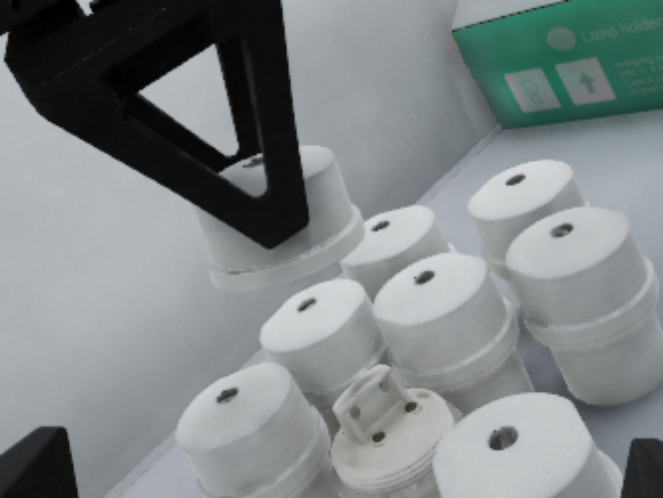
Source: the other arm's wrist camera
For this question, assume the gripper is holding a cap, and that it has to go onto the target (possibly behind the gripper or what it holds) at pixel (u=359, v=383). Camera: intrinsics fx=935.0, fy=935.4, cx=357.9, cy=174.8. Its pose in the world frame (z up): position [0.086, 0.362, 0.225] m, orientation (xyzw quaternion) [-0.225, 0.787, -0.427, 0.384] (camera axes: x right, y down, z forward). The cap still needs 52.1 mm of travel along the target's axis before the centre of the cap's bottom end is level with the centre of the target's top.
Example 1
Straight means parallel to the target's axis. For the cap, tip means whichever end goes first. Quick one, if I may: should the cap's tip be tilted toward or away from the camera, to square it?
Away
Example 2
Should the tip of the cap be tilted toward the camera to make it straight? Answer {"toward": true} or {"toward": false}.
{"toward": false}
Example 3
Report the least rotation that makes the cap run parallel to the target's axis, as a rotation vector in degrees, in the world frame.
[-8, 2, 0]
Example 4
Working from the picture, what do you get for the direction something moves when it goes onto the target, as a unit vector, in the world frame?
[0.00, 0.00, -1.00]
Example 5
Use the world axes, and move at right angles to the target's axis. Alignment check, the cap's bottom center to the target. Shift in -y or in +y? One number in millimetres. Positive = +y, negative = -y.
0.8
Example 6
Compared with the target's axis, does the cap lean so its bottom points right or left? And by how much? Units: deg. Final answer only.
Left, 8°
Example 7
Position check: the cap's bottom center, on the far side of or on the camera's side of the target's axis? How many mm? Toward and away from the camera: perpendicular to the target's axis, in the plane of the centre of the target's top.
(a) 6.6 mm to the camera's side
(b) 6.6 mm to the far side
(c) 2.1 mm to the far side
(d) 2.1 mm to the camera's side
c
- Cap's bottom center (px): (289, 252)
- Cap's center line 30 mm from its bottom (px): (258, 165)
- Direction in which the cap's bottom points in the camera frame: [0.29, 0.91, 0.29]
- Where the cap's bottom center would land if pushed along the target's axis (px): (357, 380)
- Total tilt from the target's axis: 9°
